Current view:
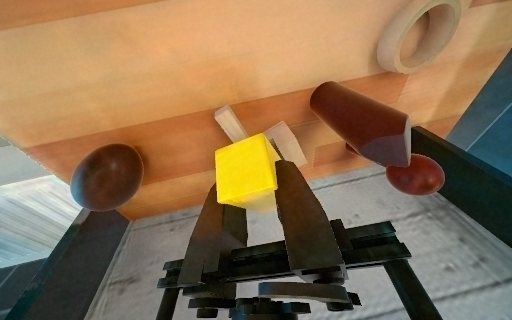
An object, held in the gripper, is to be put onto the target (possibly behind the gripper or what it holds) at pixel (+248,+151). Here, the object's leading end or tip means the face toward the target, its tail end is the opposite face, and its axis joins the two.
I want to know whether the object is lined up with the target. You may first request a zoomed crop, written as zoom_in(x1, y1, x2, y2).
zoom_in(190, 70, 390, 270)
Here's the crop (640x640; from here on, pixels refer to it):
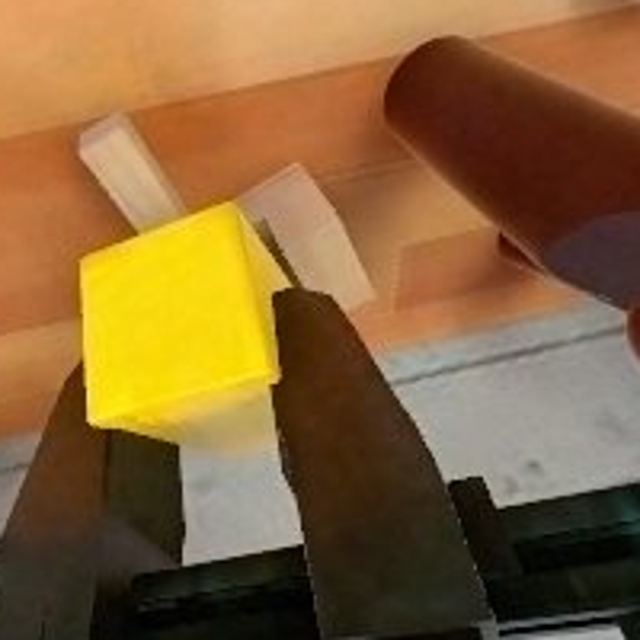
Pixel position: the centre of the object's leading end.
[218, 292]
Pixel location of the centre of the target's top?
[185, 261]
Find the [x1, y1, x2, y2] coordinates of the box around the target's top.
[76, 126, 263, 354]
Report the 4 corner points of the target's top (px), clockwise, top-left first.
[76, 155], [124, 126], [263, 337], [228, 354]
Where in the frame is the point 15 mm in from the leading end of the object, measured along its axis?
[230, 357]
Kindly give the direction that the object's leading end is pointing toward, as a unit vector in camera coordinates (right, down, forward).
[-0.15, -0.88, 0.45]
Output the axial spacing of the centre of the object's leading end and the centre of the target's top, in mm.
13.5
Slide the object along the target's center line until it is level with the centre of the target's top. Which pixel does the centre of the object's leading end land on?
[208, 256]
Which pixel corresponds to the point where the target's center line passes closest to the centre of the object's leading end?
[194, 298]
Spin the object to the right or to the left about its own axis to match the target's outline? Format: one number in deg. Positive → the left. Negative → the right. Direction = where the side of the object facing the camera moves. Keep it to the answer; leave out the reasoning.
0
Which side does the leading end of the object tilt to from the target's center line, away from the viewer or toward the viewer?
Toward
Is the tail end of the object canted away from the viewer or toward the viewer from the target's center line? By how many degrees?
23 degrees away
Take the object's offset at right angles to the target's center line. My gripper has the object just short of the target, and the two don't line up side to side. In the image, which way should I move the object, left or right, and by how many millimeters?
Left, 5.4 mm
